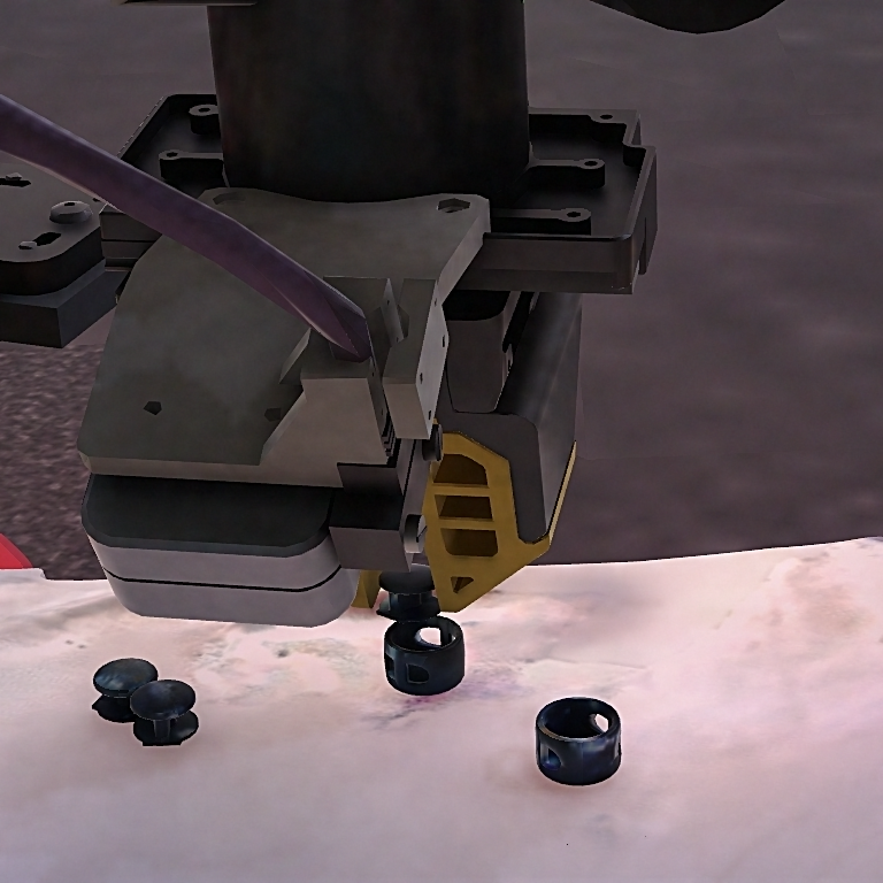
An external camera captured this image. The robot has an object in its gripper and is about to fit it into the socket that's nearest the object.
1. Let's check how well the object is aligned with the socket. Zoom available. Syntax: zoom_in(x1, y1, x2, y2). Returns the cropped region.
zoom_in(340, 520, 500, 680)
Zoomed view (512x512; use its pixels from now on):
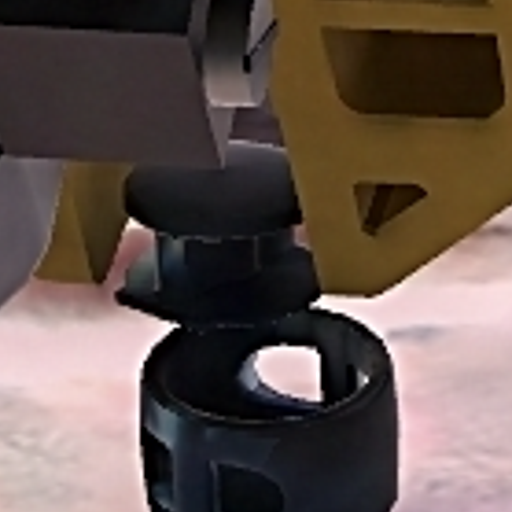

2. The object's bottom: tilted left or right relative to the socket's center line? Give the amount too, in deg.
1 degree left

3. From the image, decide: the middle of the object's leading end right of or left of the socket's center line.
left

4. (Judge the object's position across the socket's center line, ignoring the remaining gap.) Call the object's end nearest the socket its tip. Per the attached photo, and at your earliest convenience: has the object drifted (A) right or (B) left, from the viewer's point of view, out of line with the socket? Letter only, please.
B

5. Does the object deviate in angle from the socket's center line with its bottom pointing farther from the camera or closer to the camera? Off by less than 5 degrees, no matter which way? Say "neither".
closer

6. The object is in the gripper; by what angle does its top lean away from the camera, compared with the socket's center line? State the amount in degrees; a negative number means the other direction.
7

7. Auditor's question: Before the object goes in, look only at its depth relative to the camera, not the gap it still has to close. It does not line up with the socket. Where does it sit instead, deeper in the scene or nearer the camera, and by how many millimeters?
Deeper in the scene, 7 mm

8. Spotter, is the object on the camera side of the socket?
No
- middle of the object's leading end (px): (226, 287)
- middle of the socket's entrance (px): (266, 364)
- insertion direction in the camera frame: [0.04, 0.90, 0.44]
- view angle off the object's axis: 66 degrees
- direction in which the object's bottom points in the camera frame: [0.02, 0.94, 0.34]
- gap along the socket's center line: 1 mm
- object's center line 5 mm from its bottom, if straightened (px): (222, 220)
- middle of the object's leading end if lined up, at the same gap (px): (265, 344)
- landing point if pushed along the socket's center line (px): (227, 307)
